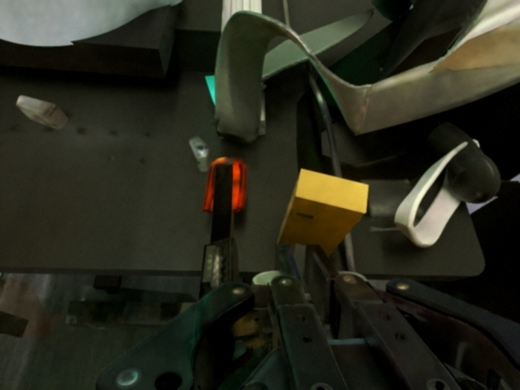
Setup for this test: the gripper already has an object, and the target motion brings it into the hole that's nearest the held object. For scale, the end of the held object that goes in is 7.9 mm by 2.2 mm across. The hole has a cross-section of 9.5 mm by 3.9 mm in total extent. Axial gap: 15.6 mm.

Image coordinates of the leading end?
(302, 244)
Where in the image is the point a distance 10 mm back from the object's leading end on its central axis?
(298, 263)
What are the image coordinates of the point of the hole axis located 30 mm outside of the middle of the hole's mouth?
(294, 267)
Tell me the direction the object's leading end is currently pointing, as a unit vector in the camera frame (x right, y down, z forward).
[0.22, -0.95, 0.21]
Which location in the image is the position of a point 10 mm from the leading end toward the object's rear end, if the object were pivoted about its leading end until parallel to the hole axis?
(299, 262)
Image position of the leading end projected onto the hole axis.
(299, 241)
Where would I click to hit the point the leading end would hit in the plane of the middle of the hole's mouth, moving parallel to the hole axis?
(307, 219)
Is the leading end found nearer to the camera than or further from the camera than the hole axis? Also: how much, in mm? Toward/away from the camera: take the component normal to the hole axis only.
4 mm further
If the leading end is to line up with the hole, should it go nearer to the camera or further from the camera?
nearer
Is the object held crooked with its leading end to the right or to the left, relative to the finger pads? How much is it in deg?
13.7° right
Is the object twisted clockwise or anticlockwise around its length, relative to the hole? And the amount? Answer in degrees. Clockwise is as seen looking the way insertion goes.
Unclear from this view: probably between 8.0° clockwise and 23.0° anticlockwise. A closer look or another angle would help.
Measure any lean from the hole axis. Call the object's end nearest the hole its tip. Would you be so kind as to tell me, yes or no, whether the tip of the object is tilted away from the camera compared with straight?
No
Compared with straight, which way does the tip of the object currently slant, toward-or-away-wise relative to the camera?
Toward the camera
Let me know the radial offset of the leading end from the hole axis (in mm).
4
